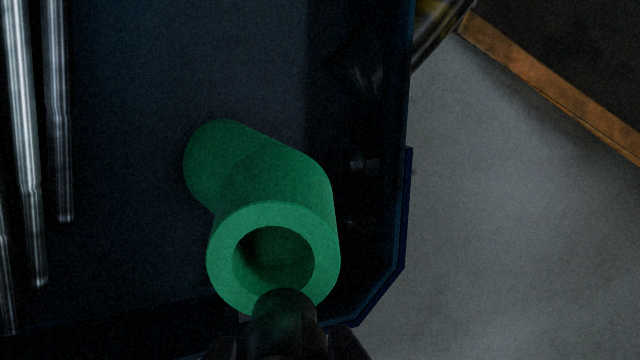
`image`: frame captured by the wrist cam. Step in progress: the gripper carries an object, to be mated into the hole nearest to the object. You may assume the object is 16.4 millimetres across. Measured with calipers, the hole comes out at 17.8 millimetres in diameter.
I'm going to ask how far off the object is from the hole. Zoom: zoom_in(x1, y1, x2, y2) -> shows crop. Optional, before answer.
zoom_in(180, 170, 370, 360)
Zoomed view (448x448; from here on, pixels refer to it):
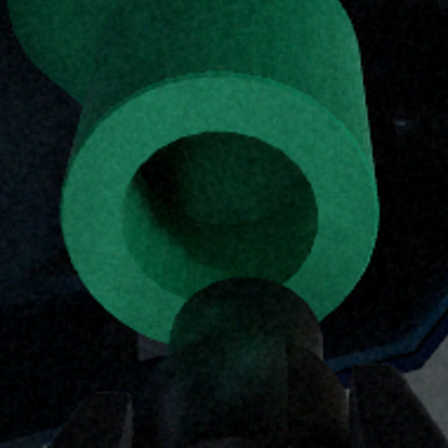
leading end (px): (246, 339)
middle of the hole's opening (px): (219, 219)
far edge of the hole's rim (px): (216, 304)
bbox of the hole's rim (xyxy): [120, 131, 318, 304]
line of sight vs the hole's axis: 29.5°
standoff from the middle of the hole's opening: 15.4 mm
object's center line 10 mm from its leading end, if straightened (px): (244, 413)
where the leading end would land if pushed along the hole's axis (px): (248, 243)
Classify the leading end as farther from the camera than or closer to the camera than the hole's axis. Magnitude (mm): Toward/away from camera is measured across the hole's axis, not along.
2.4 mm farther
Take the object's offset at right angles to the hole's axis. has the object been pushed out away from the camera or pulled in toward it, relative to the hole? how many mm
pushed out away from the camera, 2.4 mm
